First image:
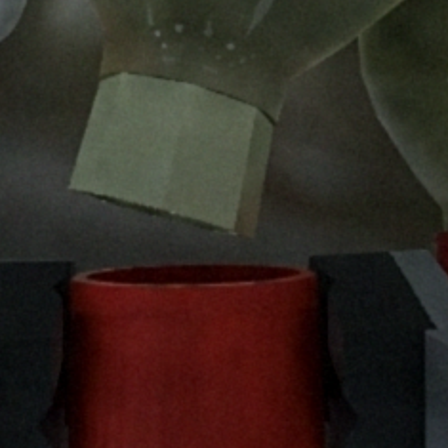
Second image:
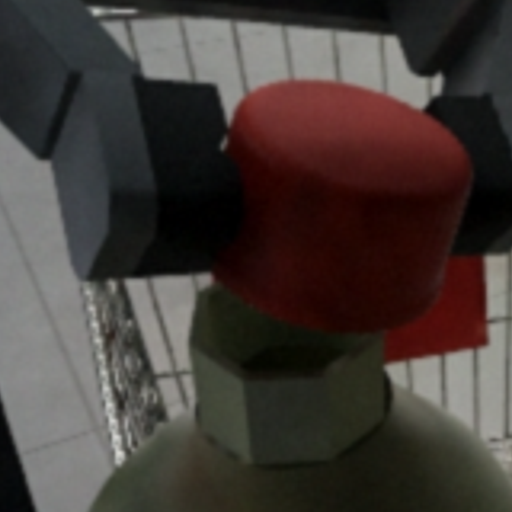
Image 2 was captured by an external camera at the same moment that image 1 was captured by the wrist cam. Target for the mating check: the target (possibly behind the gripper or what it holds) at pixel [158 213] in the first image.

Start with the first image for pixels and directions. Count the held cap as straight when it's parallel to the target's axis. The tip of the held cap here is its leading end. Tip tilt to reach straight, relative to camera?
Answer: 3° away from the camera.
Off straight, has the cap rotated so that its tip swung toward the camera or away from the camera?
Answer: Toward the camera
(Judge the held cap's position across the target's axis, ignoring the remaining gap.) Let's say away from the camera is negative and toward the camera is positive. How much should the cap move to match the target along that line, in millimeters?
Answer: -2 mm
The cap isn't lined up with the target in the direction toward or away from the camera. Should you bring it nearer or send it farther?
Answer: Farther
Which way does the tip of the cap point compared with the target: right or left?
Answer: Left
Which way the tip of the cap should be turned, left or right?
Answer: It should be turned to the right.
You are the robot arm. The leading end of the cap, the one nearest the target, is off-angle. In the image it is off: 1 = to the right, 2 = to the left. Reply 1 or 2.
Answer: 2
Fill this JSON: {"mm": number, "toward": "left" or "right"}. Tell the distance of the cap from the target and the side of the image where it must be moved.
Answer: {"mm": 6, "toward": "left"}
